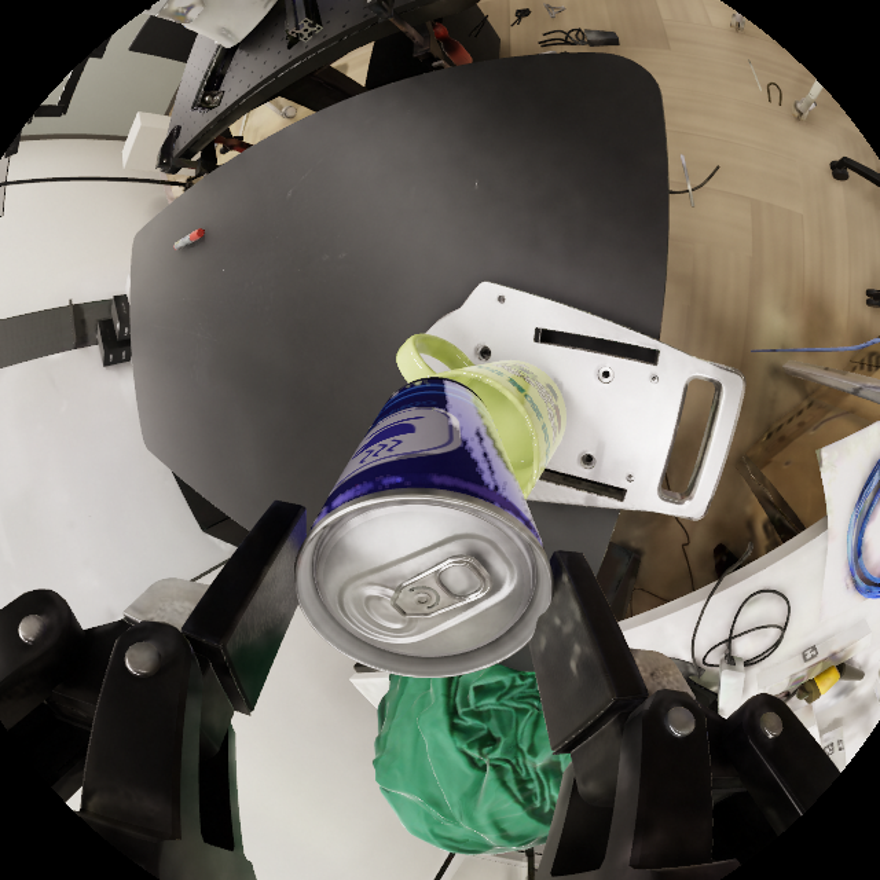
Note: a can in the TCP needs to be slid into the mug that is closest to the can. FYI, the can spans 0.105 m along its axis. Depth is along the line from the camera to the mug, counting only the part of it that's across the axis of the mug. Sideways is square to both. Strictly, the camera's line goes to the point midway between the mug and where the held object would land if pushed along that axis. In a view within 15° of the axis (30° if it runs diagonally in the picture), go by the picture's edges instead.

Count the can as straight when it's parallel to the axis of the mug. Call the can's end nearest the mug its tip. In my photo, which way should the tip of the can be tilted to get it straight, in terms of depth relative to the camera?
Toward the camera

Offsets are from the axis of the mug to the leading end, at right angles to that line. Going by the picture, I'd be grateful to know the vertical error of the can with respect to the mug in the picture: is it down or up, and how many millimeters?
Up, 13.9 mm

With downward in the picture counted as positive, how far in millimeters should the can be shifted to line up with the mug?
+13.9 mm

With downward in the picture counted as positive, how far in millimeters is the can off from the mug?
-13.9 mm

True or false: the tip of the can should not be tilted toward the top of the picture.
True

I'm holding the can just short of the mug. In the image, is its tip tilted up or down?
Up

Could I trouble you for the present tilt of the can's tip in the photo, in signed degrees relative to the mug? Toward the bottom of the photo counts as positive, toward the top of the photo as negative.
-18°

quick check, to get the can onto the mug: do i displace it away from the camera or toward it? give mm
away from the camera, 10.2 mm

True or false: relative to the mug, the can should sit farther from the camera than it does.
True

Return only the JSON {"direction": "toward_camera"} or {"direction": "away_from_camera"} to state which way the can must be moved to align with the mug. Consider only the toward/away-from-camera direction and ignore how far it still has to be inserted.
{"direction": "away_from_camera"}
